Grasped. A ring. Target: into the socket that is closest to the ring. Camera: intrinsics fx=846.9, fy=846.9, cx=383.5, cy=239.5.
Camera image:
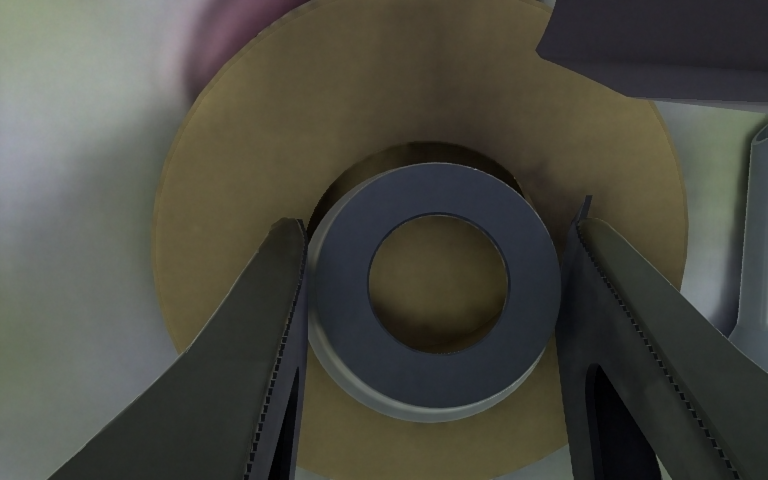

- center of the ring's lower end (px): (428, 291)
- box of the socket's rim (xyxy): [302, 140, 544, 370]
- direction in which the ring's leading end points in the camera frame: [-0.03, 0.13, 0.99]
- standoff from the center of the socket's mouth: 11.7 mm
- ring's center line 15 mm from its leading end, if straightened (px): (441, 335)
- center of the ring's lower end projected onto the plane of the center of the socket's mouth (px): (420, 264)
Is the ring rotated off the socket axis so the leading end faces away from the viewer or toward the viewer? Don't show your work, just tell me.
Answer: away
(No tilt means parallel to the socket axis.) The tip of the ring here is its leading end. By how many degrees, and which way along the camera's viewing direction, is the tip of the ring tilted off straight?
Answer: 24.4° away from the camera
